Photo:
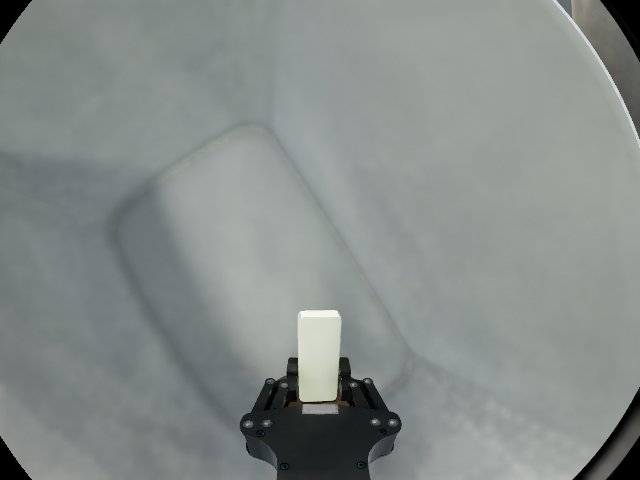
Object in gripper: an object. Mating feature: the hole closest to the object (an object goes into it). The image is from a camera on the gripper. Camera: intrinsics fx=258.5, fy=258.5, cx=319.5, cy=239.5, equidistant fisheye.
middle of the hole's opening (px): (319, 397)
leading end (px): (317, 397)
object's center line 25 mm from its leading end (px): (318, 374)
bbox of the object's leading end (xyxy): [300, 392, 335, 402]
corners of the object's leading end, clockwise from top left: (300, 393), (333, 392), (335, 401), (300, 402)
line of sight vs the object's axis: 47.4°
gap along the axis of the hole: 3.7 mm
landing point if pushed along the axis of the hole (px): (317, 400)
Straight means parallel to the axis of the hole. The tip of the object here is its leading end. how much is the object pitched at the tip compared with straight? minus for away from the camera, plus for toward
+8.2°
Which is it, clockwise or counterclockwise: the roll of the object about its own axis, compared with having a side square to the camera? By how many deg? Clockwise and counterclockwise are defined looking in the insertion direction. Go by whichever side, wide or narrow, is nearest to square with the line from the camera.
5.4° counterclockwise
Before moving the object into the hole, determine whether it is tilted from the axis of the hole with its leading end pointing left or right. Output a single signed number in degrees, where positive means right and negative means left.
-0.9
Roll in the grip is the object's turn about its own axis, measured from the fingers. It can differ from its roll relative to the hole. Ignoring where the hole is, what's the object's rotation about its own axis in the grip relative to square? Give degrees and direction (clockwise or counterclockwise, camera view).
3.4° counterclockwise
